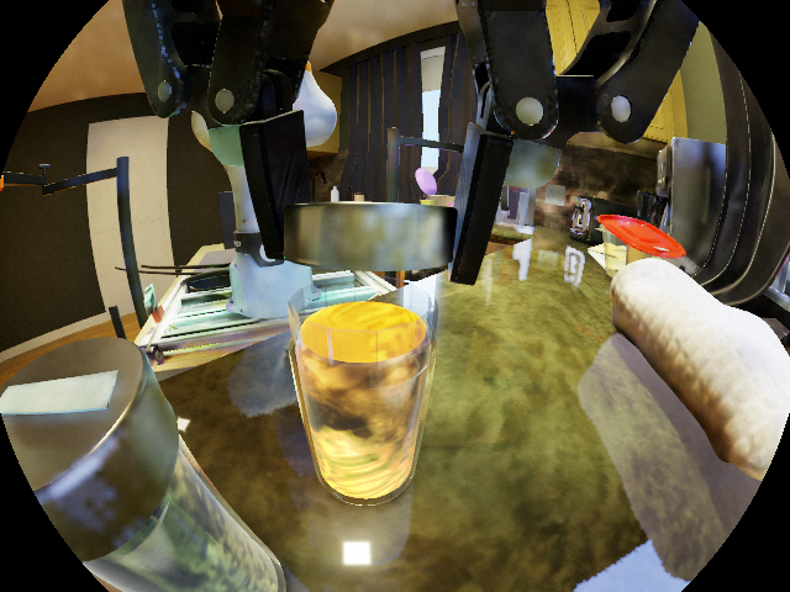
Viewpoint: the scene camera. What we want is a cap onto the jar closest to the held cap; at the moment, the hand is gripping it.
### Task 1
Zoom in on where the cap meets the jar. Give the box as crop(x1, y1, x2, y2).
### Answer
crop(250, 100, 510, 360)
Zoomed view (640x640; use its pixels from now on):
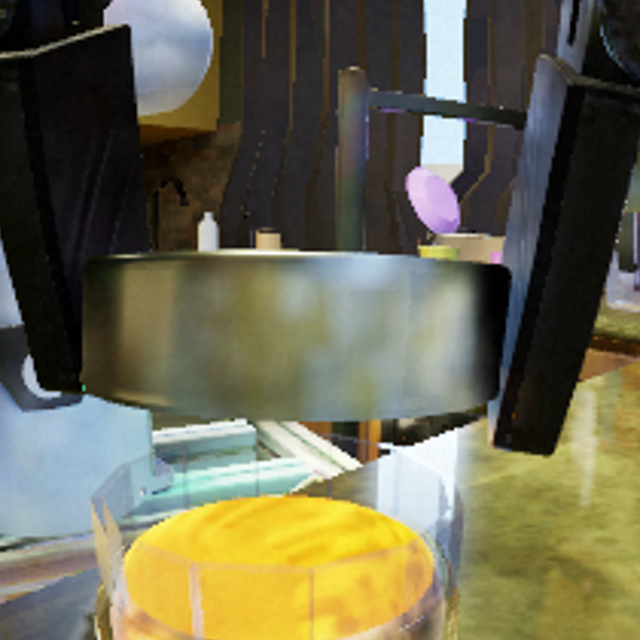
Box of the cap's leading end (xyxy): [79, 347, 502, 422]
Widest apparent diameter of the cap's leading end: 423 px
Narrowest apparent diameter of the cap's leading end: 74 px
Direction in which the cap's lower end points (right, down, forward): [-0.04, 0.95, 0.31]
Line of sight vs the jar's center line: 69°
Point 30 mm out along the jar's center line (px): [278, 195]
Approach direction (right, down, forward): [-0.03, 0.94, 0.35]
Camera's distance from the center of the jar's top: 7.5 cm
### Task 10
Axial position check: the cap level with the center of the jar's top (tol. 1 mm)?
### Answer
No
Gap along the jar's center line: 11.0 mm
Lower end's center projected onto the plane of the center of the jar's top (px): [291, 469]
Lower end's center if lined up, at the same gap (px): [276, 382]
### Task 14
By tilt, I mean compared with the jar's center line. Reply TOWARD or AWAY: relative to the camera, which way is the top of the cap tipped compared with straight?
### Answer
AWAY
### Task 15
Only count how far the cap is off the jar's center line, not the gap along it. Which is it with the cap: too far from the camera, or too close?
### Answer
Too far from the camera, 4.4 mm.
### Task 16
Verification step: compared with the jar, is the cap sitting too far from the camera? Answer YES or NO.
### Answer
YES
